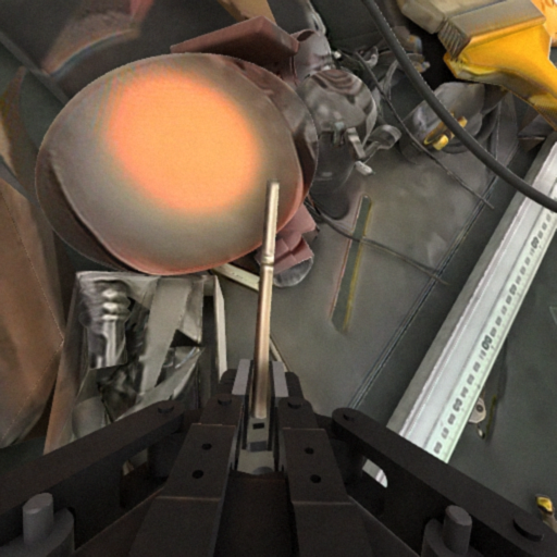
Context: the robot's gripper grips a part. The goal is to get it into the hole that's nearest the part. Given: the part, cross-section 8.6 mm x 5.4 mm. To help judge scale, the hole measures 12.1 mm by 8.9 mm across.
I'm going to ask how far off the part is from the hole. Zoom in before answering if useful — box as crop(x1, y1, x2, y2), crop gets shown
crop(200, 340, 360, 500)
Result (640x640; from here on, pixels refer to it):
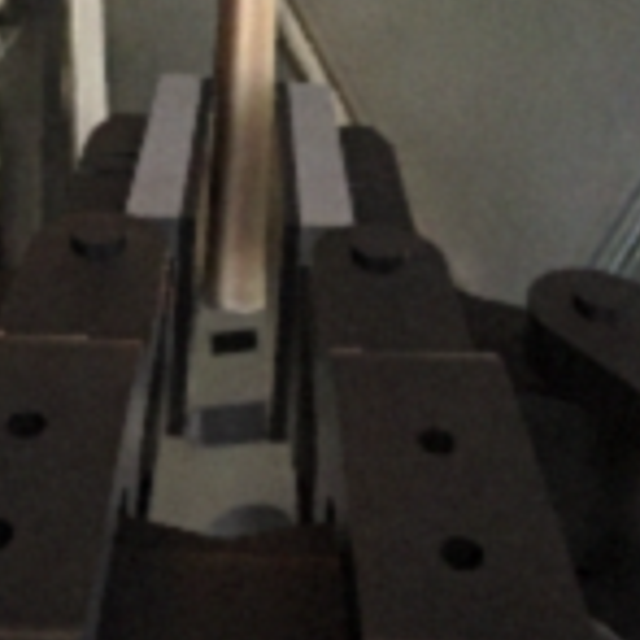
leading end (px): (232, 303)
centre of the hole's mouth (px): (242, 423)
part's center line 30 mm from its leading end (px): (247, 58)
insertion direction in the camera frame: [0.06, 1.00, 0.01]
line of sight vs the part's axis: 65 degrees
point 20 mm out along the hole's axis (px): (231, 261)
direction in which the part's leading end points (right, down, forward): [-0.06, 1.00, 0.01]
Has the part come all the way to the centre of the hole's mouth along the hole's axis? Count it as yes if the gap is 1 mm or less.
no
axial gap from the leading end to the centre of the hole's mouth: 1.57 cm
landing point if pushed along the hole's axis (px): (240, 431)
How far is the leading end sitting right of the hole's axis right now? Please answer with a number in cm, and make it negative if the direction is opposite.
-0.02
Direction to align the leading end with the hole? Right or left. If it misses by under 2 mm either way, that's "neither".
neither
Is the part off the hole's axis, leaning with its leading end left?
yes
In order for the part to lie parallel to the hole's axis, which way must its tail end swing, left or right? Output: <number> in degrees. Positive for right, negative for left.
-7
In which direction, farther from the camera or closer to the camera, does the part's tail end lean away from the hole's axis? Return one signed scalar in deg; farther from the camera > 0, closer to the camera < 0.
-1
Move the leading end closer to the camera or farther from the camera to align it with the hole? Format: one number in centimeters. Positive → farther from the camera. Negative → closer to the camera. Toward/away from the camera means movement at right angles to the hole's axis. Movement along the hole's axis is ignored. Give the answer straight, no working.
0.18
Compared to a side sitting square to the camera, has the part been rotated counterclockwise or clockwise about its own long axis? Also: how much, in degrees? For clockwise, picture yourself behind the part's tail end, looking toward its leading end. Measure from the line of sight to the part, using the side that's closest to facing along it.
counterclockwise, 3 degrees
